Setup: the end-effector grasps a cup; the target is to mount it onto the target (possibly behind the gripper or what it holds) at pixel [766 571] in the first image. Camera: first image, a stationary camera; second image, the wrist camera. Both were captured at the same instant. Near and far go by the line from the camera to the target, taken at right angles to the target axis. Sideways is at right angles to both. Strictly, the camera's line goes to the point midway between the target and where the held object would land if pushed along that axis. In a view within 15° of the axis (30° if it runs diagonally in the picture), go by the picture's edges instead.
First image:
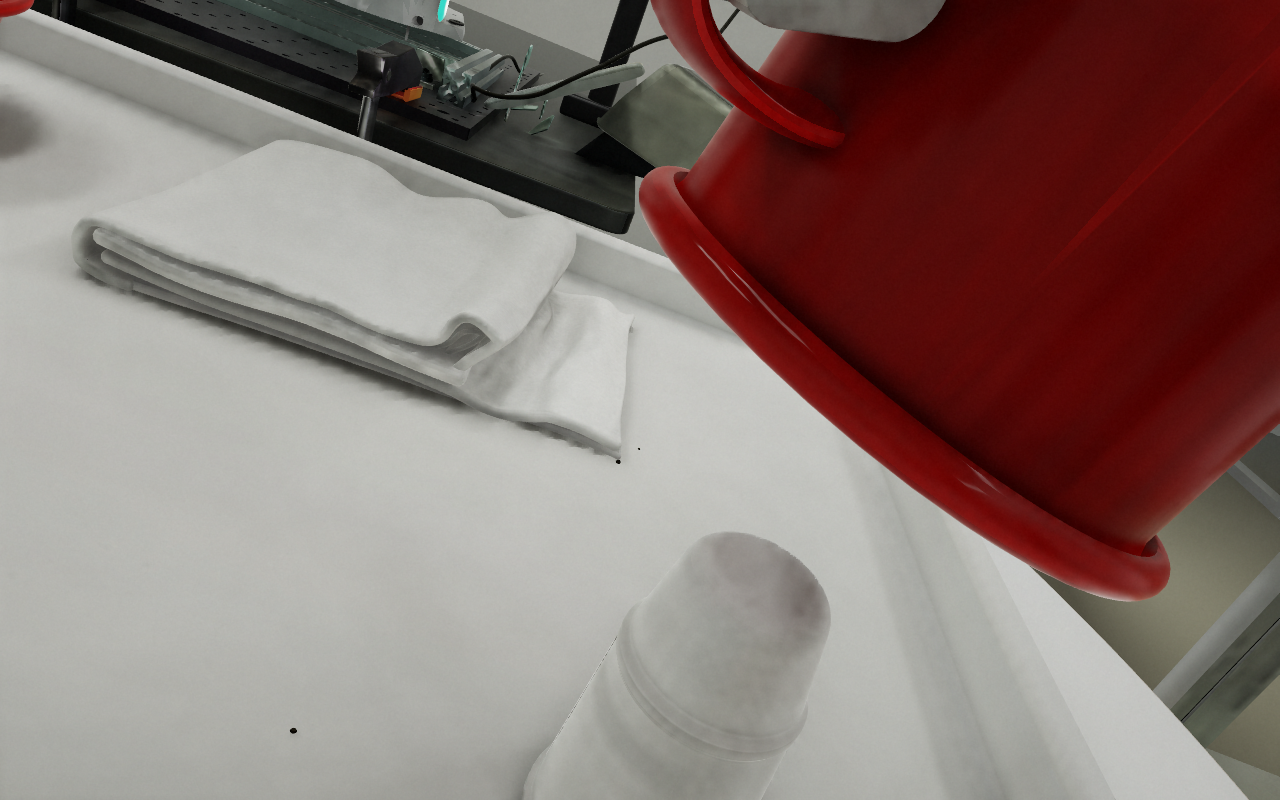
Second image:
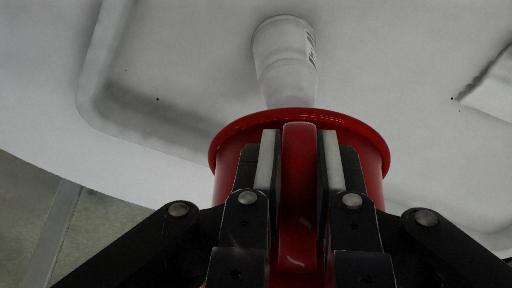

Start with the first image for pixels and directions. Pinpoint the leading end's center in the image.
[879, 371]
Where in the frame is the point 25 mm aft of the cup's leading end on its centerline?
[996, 236]
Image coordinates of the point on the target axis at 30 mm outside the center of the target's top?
[847, 430]
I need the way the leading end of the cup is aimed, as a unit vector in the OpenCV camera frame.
[-0.55, 0.75, 0.37]
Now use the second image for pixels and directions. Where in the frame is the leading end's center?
[297, 159]
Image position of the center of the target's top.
[291, 109]
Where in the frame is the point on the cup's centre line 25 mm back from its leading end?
[296, 203]
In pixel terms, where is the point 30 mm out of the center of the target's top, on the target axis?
[295, 144]
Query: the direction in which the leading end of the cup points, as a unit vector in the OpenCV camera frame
[0.06, -0.83, 0.56]
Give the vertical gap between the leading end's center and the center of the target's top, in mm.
41
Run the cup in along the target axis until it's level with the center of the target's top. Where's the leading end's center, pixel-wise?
[291, 109]
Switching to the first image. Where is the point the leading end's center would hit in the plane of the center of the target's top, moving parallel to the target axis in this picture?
[767, 570]
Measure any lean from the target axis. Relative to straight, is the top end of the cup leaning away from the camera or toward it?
It leans 5.9 degrees away from the camera.
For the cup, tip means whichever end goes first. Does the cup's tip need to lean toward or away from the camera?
It needs to lean away from the camera.
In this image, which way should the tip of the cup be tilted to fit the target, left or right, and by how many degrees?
Right, 11.3 degrees
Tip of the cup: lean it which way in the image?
Right
